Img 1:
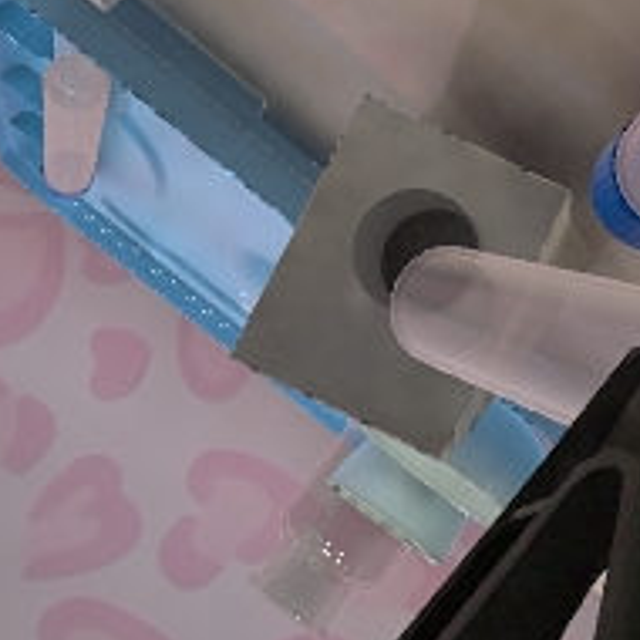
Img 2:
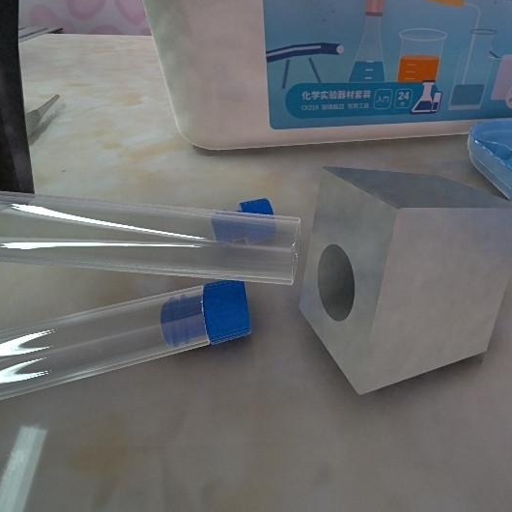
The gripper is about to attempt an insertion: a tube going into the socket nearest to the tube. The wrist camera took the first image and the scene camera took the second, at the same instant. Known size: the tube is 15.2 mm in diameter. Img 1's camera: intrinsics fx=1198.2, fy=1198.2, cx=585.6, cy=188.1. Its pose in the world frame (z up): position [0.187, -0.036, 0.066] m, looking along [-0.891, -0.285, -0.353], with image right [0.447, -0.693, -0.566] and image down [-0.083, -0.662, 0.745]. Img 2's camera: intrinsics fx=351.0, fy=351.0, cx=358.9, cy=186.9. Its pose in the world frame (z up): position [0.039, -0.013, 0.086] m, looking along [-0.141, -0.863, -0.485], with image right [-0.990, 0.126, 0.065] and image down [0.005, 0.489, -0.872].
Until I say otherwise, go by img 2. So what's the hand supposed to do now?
Swing the tube's rear end 10° down in the image and 27° toward the camera, pivoting on its leading end. Move the tube 7.8 mm down in the image and 4.4 mm toward the camera. Then push it straight in.
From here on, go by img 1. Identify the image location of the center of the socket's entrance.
x=415, y=251
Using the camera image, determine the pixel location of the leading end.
x=447, y=306
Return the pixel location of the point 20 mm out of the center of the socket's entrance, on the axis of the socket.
x=394, y=238
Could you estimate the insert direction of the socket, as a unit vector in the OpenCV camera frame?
[-0.02, 0.13, 0.99]
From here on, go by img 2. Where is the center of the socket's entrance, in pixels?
x=334, y=281
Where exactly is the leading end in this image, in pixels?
x=296, y=250
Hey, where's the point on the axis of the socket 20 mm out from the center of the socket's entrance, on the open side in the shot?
x=244, y=293
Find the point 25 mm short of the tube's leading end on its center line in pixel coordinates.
x=183, y=241
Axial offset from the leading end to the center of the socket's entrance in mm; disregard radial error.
6.9 mm
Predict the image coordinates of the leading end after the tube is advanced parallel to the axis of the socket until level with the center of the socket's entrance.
x=322, y=248
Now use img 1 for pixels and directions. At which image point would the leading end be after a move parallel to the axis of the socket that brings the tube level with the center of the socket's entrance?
x=452, y=307
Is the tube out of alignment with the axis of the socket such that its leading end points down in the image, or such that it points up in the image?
up
